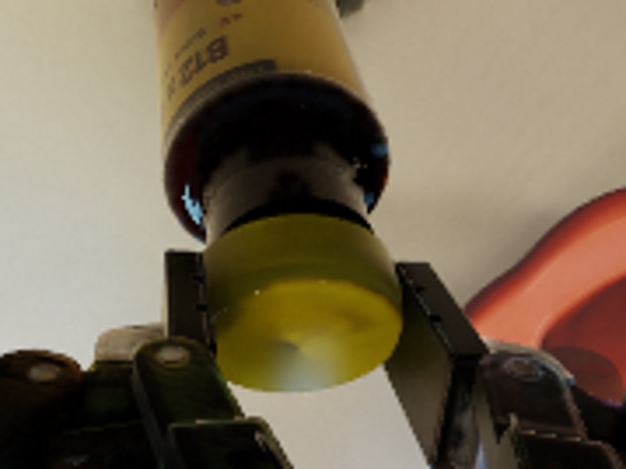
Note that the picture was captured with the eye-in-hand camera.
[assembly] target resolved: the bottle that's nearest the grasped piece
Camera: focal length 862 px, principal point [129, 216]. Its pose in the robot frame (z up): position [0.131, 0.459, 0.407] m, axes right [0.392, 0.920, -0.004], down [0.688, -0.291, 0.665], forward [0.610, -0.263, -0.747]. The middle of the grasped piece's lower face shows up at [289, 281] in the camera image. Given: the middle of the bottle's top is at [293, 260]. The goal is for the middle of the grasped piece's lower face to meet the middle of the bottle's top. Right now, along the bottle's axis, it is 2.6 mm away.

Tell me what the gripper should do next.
Tilt the grasped piece's tail end 2° to the right and 7° nearer to the camera, pivoting on its leading end. Move the grasped piece 2 mm to the right and 3 mm nearer to the camera. Then push it straight on.
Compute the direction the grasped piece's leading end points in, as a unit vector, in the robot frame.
[-0.11, 0.06, -0.99]
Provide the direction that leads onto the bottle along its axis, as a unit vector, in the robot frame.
[0.00, 0.00, -1.00]
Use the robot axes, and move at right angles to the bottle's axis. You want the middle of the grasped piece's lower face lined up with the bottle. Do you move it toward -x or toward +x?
-x
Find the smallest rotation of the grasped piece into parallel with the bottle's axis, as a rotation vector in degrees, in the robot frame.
[-3, -6, 0]
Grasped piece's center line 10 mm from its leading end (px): [295, 323]
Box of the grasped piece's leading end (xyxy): [188, 214, 393, 337]
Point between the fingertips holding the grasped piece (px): [288, 299]
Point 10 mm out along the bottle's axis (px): [300, 297]
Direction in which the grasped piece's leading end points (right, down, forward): [0.01, -0.75, 0.66]
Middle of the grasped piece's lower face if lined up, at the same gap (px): [295, 269]
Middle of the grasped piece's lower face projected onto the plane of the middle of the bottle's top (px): [287, 272]
